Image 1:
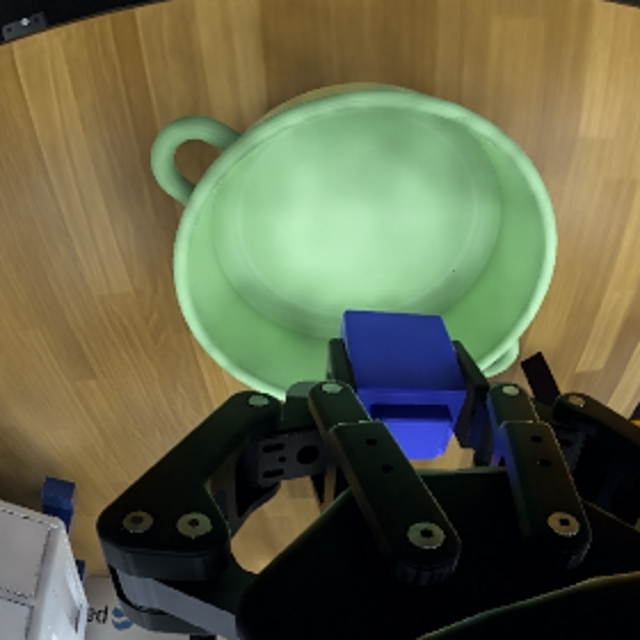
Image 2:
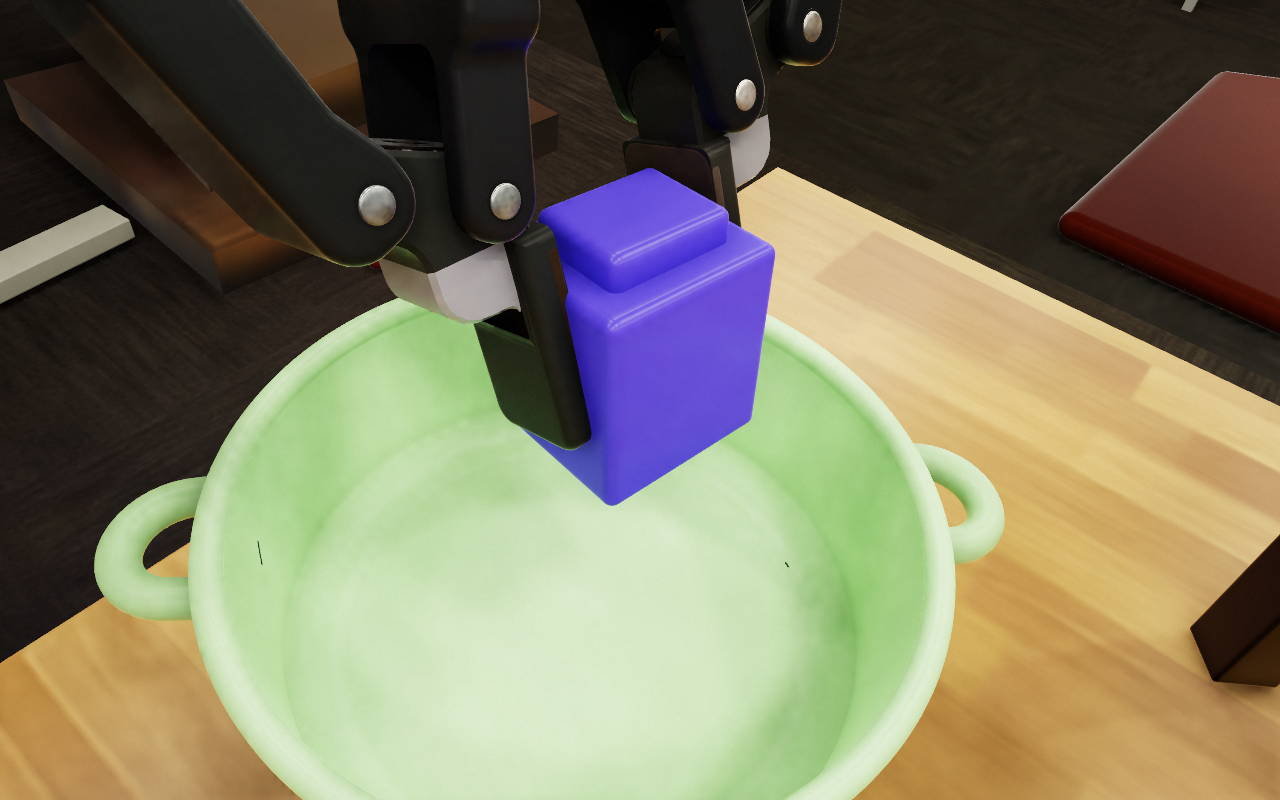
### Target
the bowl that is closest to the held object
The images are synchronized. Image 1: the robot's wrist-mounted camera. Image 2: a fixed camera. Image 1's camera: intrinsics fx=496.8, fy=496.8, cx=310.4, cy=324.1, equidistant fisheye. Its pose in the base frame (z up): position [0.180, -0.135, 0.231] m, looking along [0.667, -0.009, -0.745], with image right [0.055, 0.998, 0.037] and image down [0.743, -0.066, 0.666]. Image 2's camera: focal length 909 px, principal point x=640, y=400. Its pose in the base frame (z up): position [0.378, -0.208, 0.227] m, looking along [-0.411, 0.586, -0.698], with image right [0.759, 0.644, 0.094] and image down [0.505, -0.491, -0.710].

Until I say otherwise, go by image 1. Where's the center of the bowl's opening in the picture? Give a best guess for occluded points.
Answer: x=372, y=289
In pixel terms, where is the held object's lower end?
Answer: x=385, y=345
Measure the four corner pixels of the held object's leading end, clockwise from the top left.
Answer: x=343, y=307, x=442, y=313, x=422, y=379, x=332, y=375
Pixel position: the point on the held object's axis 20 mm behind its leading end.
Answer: x=394, y=383
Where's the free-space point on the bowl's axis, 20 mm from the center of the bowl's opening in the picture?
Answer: x=379, y=323
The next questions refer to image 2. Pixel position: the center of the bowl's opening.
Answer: x=587, y=486
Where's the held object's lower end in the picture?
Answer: x=629, y=419
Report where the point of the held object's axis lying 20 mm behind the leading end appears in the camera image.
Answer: x=631, y=336
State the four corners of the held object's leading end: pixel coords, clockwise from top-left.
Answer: x=503, y=416, x=644, y=343, x=754, y=422, x=610, y=514
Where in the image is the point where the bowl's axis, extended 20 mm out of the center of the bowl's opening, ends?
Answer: x=592, y=420
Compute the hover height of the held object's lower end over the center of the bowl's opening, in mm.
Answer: 24
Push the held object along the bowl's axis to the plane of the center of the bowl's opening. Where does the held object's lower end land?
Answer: x=619, y=500
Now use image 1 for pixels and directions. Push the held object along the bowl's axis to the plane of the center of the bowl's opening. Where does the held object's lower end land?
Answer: x=377, y=303
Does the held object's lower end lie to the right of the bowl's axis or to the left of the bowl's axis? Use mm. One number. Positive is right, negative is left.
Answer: 1
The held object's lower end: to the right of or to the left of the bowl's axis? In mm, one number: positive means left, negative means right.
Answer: -1
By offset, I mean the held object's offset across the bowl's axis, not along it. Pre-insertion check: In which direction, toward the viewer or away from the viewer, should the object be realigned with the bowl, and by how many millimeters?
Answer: Toward the viewer, 8 mm
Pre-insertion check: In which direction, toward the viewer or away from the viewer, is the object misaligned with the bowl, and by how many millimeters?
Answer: Away from the viewer, 8 mm
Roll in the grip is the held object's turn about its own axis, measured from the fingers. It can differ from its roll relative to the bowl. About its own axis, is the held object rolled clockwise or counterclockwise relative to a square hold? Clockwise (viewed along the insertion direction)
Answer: Clockwise
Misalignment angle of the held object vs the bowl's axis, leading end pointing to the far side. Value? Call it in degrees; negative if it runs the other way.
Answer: 5
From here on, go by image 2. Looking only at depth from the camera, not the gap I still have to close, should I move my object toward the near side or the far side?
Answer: Toward the far side.
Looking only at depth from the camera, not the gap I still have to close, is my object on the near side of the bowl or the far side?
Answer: It's on the near side.
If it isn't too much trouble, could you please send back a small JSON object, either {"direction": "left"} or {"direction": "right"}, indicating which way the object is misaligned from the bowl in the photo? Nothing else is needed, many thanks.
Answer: {"direction": "right"}
